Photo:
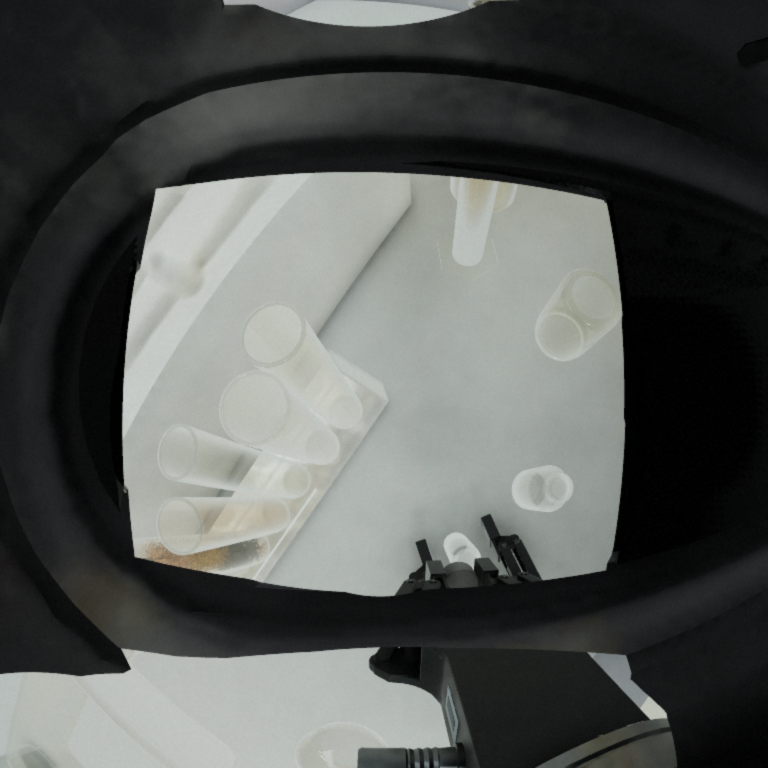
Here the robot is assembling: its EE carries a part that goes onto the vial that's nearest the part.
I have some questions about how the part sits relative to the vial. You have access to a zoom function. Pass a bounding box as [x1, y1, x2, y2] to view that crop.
[420, 530, 520, 630]
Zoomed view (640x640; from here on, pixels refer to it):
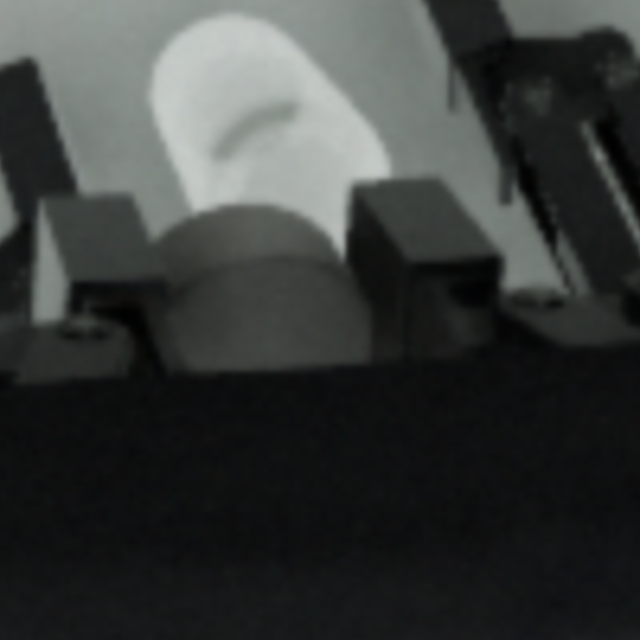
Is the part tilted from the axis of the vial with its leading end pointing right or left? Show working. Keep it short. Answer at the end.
Leading end at [231, 303]
10 mm back along its center line: [254, 354]
If it were straight, that would be at [243, 330]
The difference has a component of 12.4 px right
At about 12.15 px/mm, that's 12.4 / 12.15 = 1.0 mm
Its back end leans asin(1.0 / 10) = 6° that way, so its leading end points left
Answer: Left
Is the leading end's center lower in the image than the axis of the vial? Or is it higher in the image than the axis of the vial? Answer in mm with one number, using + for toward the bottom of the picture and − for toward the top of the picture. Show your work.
Leading end at [231, 303], vial at [307, 212]
Gap along the axis ≈ 27.6 mm
Pushed straight on, it lands at [205, 239]
Its miss has a component of 23.3 px toward the bottom of the picture
Scale that way ≈ 9.78 px/mm
Offset = 23.3 / 9.78 = 2.4 mm
Answer: +2.4
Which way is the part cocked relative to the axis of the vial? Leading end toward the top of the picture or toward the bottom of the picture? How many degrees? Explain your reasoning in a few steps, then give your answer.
Leading end at [231, 303]
10 mm back along its center line: [254, 354]
If it were straight, that would be at [243, 330]
The difference has a component of 24.7 px toward the bottom of the picture
At about 11.35 px/mm, that's 24.7 / 11.35 = 2.2 mm
Its back end leans asin(2.2 / 10) = 13° that way, so its leading end points toward the top of the picture
Answer: 13° up
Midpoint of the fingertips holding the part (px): [237, 283]
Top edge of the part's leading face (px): [238, 198]
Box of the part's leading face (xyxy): [115, 199, 346, 404]
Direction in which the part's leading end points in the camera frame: [-0.01, 0.05, 1.00]
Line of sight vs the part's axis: 28°
